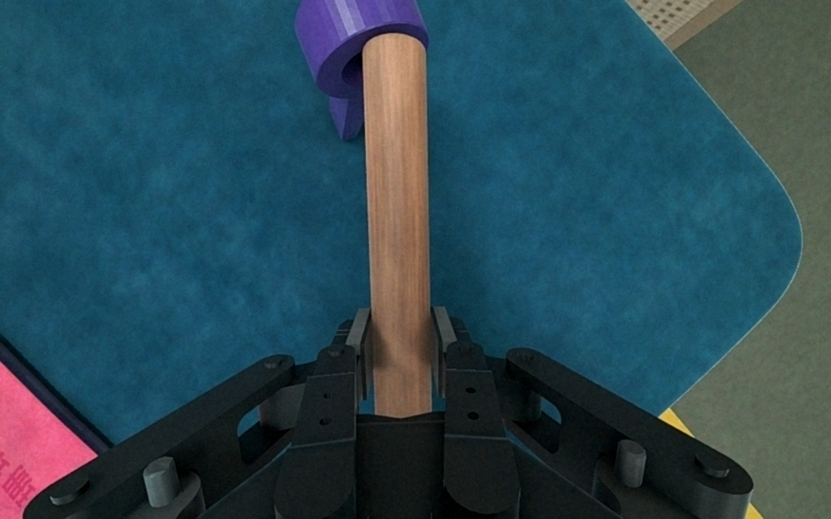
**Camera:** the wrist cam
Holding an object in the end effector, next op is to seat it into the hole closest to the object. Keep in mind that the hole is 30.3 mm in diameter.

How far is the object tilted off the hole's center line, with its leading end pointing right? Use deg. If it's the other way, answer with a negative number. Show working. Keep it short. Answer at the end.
Leading end at (394, 47)
50 mm back along its center line: (397, 177)
If it were straight, that would be at (440, 167)
The difference has a component of 43.4 px left
At about 2.48 px/mm, that's 43.4 / 2.48 = 17.5 mm
Its rear end leans asin(17.5 / 50) = 20° that way, so its leading end points right
So: 20
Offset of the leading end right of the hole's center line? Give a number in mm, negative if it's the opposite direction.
10.6
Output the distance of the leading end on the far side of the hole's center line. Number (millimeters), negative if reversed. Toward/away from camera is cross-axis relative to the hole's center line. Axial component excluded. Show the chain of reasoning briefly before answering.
Leading end at (394, 47), hole at (373, 66)
Gap along the axis ≈ 4.8 mm
Pushed straight in, it lands at (389, 35)
Its miss has a component of 20.8 px towards the camera
Scale that way ≈ 1.28 px/mm
Offset = 20.8 / 1.28 = 16.2 mm
So: -16.2
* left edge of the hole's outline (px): (343, 80)
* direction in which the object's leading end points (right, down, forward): [-0.02, -0.99, -0.10]
